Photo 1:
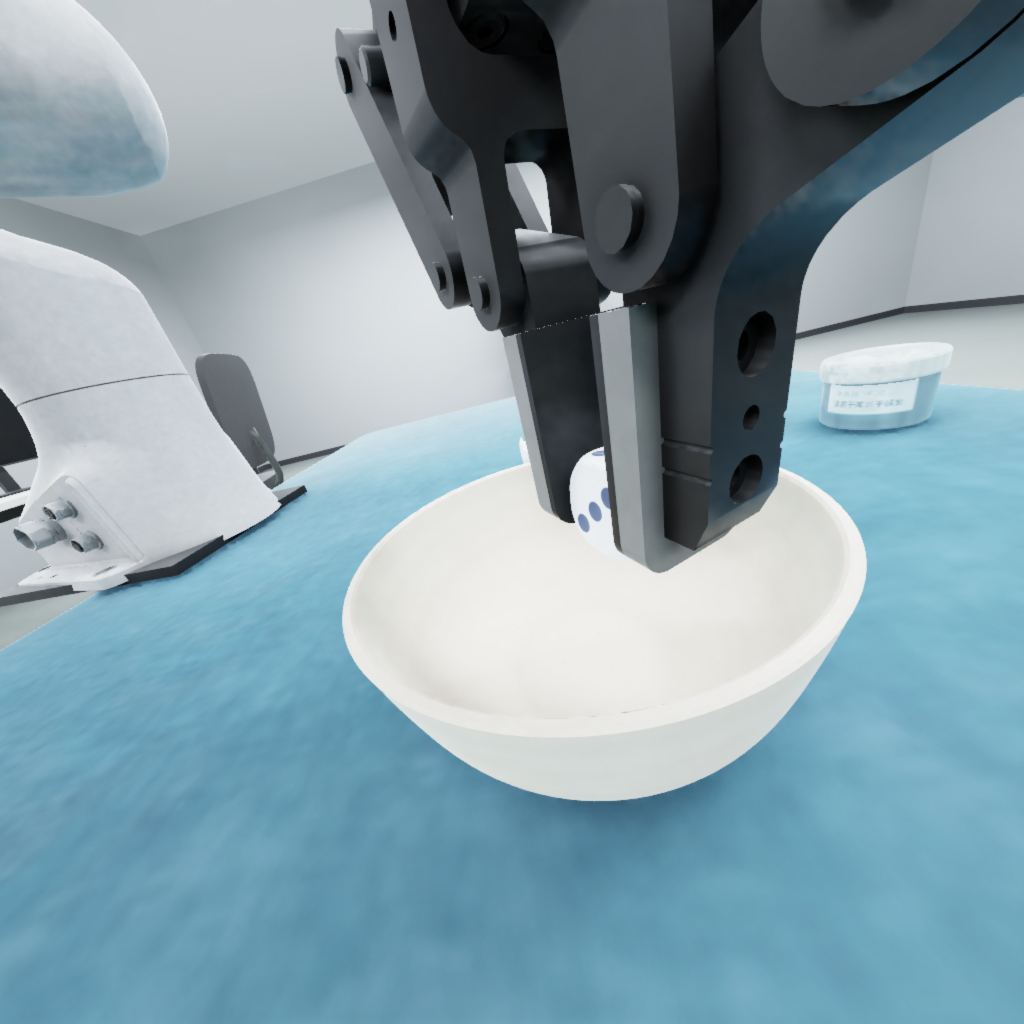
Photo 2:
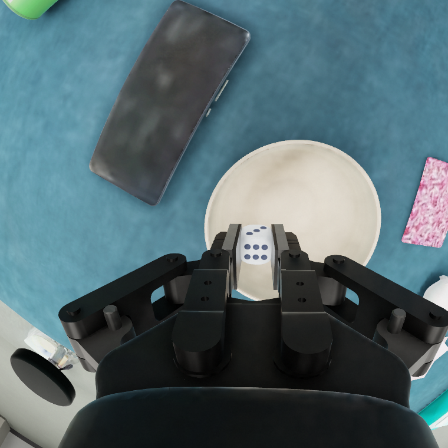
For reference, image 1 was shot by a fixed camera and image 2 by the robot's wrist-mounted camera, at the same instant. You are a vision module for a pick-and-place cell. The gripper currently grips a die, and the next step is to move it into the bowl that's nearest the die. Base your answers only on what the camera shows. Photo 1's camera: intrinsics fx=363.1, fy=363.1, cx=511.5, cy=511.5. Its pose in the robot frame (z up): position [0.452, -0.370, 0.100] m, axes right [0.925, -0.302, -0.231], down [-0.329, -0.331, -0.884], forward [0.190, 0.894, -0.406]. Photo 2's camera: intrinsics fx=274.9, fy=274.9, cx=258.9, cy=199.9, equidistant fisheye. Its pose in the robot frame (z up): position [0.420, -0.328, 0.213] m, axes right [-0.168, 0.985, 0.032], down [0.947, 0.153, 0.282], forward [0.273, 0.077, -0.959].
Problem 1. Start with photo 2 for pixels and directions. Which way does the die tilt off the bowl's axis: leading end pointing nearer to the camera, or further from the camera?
Nearer
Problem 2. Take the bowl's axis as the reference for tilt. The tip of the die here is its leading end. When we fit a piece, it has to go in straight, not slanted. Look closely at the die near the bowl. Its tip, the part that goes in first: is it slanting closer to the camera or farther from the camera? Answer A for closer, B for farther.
A
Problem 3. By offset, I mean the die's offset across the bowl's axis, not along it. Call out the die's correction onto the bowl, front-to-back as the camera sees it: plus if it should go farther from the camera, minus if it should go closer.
+6.0 mm
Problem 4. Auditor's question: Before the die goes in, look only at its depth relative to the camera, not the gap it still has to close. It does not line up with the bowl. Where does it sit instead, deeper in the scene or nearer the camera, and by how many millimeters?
Nearer the camera, 6.0 mm
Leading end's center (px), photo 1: x=633, y=539
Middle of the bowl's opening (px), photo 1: x=564, y=519
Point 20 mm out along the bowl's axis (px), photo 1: x=549, y=447
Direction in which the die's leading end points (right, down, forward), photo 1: [0.15, 0.91, 0.39]
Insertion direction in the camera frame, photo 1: [0.23, 0.88, 0.41]
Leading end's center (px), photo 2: x=256, y=236
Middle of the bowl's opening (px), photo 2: x=296, y=233
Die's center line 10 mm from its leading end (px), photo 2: x=256, y=245
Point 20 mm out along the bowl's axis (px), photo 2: x=302, y=247
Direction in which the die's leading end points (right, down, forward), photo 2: [-0.02, -0.36, 0.93]
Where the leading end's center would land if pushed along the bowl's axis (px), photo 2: x=255, y=234
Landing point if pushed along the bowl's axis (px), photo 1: x=635, y=555
